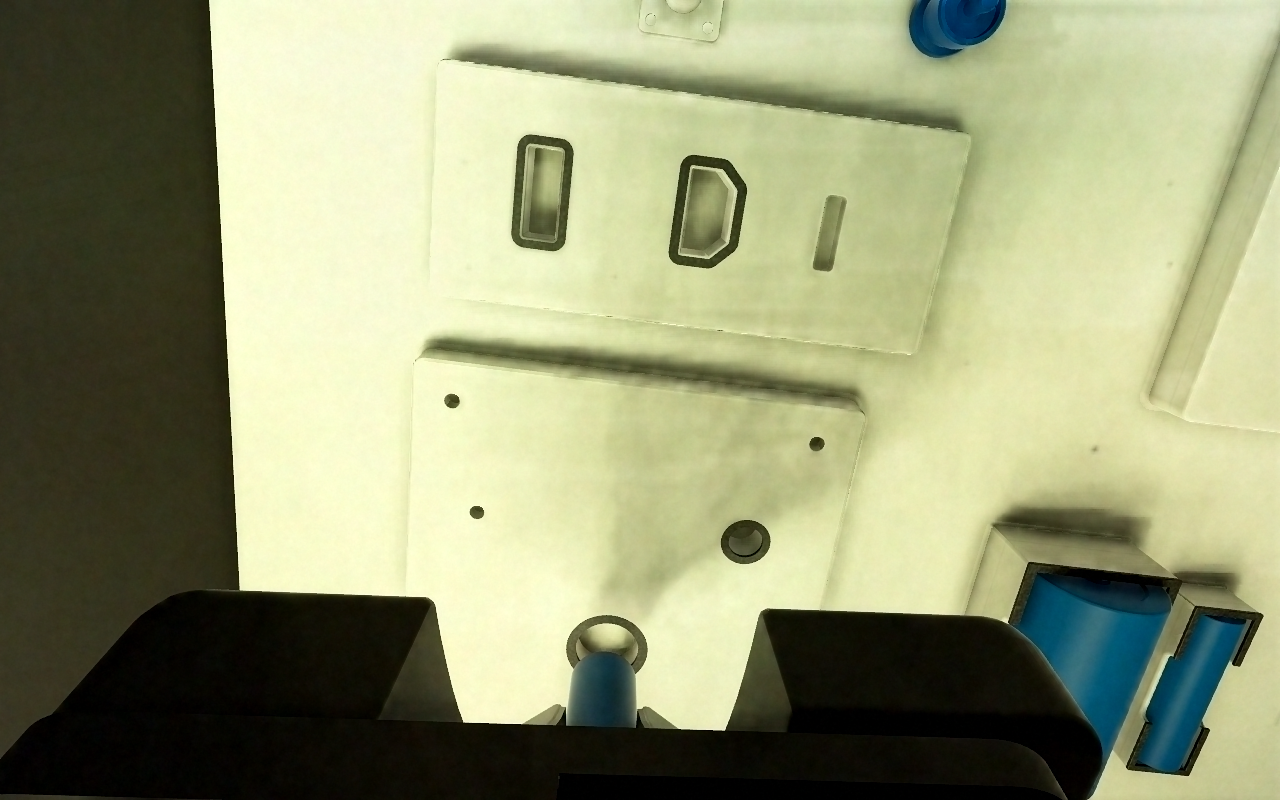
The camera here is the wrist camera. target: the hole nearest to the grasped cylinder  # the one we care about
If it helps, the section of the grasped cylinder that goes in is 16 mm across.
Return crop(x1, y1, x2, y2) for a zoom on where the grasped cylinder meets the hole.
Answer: crop(480, 520, 720, 760)
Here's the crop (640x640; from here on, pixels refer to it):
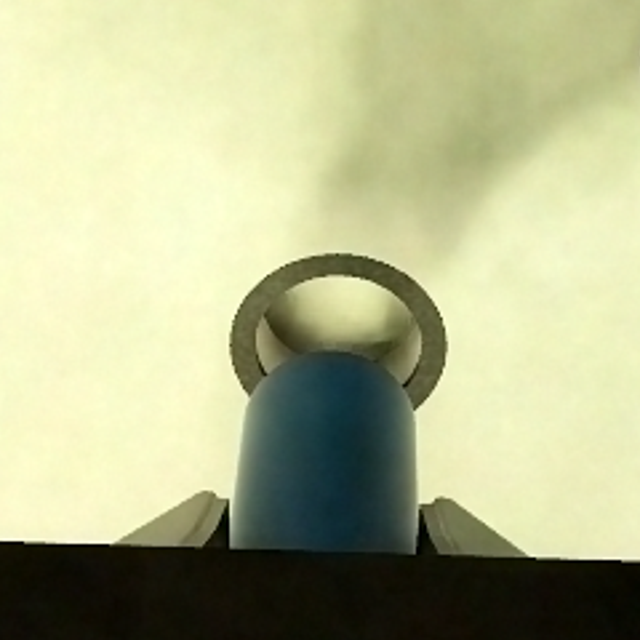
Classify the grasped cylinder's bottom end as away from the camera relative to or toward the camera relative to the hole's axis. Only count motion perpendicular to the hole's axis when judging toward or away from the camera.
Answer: toward
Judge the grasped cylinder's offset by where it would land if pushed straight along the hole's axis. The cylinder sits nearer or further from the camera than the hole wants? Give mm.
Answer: Nearer, 5.5 mm.
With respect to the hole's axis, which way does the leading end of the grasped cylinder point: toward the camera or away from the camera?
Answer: away
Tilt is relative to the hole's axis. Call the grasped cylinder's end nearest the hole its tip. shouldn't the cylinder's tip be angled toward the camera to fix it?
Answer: yes
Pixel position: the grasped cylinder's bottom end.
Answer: [329, 426]
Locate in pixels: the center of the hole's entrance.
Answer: [338, 347]
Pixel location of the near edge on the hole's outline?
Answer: [343, 275]
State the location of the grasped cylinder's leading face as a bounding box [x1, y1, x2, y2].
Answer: [242, 347, 416, 505]
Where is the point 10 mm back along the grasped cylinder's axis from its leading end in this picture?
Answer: [326, 491]
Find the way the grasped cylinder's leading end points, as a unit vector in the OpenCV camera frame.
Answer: [-0.02, -0.18, 0.98]
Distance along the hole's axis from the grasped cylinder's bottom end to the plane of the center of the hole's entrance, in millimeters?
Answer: 18.7 mm
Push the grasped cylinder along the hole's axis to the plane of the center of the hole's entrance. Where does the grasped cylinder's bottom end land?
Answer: [337, 301]
